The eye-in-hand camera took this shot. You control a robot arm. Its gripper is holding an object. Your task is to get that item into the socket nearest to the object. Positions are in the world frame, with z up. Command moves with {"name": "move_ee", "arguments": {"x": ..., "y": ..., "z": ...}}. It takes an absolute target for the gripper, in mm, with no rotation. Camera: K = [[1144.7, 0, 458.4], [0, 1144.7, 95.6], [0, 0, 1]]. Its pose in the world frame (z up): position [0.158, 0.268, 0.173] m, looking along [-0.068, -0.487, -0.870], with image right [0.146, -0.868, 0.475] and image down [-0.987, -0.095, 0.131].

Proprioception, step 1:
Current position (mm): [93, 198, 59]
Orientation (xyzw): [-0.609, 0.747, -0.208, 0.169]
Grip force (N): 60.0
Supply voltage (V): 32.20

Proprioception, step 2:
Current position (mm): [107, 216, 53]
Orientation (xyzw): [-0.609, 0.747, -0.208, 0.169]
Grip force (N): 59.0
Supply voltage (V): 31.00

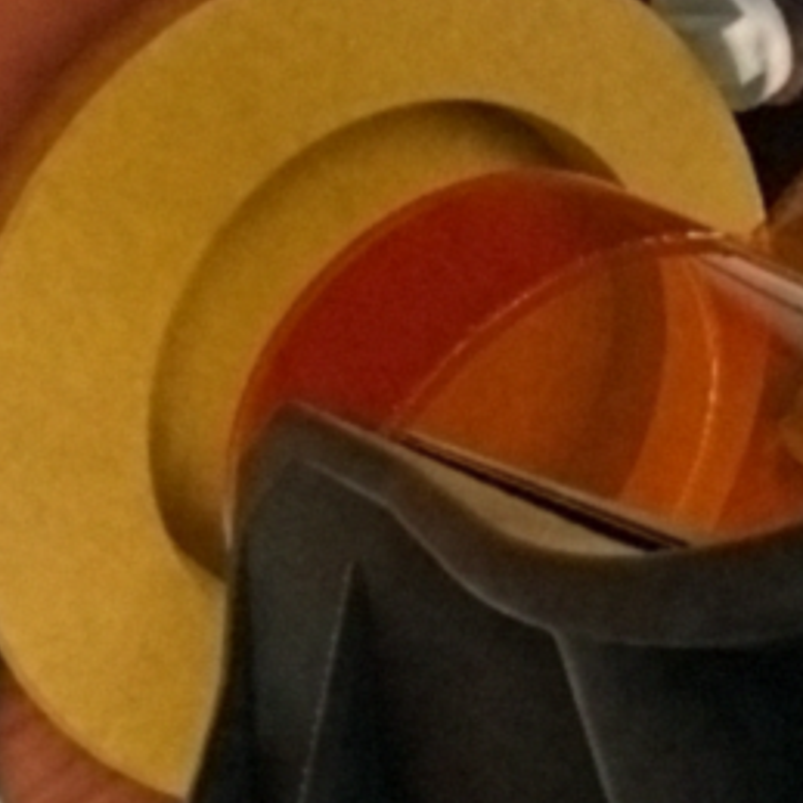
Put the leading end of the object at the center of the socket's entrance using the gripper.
{"name": "move_ee", "arguments": {"x": 112, "y": 222, "z": 44}}

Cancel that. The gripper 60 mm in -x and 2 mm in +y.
{"name": "move_ee", "arguments": {"x": 47, "y": 218, "z": 53}}

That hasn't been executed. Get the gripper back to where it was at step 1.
{"name": "move_ee", "arguments": {"x": 93, "y": 198, "z": 59}}
